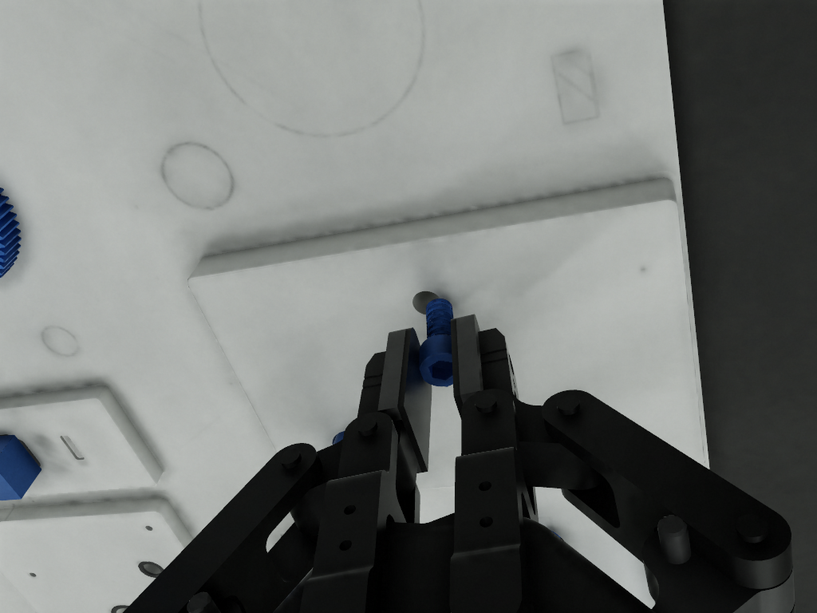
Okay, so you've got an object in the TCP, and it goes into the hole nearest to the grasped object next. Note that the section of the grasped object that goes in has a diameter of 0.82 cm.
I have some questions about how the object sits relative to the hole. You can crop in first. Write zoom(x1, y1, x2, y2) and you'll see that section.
zoom(390, 280, 510, 400)
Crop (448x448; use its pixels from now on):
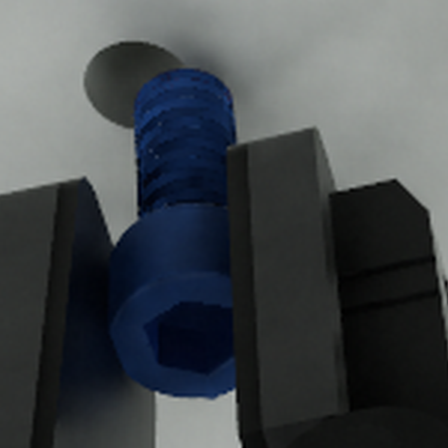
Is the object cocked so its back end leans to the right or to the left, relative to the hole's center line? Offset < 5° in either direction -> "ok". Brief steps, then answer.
Leading end at (183, 104)
20 mm back along its center line: (192, 264)
If it were straight, that would be at (149, 261)
The difference has a component of 42.5 px to the right
At about 13.17 px/mm, that's 42.5 / 13.17 = 3.2 mm
Its back end leans asin(3.2 / 20) = 9° that way, so its leading end points to the left
=> right
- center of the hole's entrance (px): (138, 87)
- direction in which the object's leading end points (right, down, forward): [-0.01, -0.61, 0.80]
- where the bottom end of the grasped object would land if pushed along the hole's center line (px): (186, 88)
